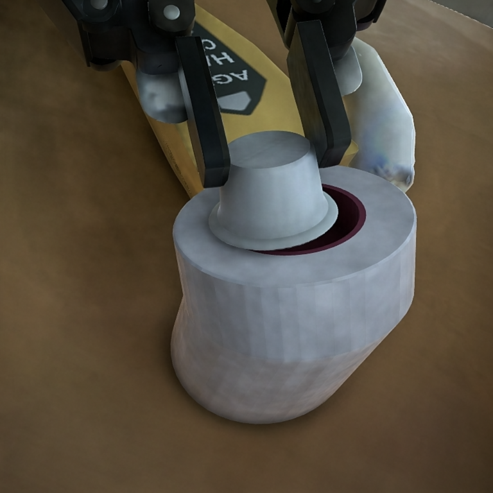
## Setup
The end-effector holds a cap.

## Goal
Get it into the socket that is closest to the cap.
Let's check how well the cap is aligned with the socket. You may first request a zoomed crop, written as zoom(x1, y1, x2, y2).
zoom(100, 40, 380, 320)
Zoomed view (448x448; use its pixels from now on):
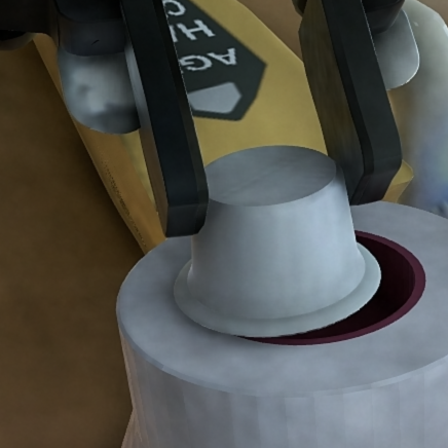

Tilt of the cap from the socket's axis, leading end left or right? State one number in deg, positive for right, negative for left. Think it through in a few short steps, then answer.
Leading end at (276, 282)
20 mm back along its center line: (266, 186)
If it were straight, that would be at (268, 185)
The difference has a component of 1.6 px left
At about 5.59 px/mm, that's 1.6 / 5.59 = 0.3 mm
Its back end leans asin(0.3 / 20) = 1° that way, so its leading end points right
Answer: 1

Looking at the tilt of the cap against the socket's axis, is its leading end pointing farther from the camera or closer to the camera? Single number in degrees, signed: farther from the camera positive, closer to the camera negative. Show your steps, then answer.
If it were straight, the cap would be seen about 60° from end-on
It's seen about 60° from end-on
Its back end leans 60 - 60 = 0°
Answer: 0

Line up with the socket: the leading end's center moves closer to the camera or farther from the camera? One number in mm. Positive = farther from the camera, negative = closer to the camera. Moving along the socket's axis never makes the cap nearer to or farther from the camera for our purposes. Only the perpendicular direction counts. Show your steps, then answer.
Leading end at (276, 282), socket at (307, 281)
Gap along the axis ≈ 0.8 mm
Pushed straight in, it lands at (277, 285)
Its miss has a component of 1.5 px closer to the camera
Scale that way ≈ 2.65 px/mm
Offset = 1.5 / 2.65 = 0.6 mm
Answer: 0.6

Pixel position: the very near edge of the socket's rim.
(313, 338)

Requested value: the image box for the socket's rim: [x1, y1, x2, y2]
[202, 232, 414, 339]

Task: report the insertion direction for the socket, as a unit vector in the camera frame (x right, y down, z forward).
[0.10, 0.84, 0.53]

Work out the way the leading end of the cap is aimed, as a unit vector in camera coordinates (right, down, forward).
[0.11, 0.84, 0.53]

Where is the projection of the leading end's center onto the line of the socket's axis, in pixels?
(307, 278)
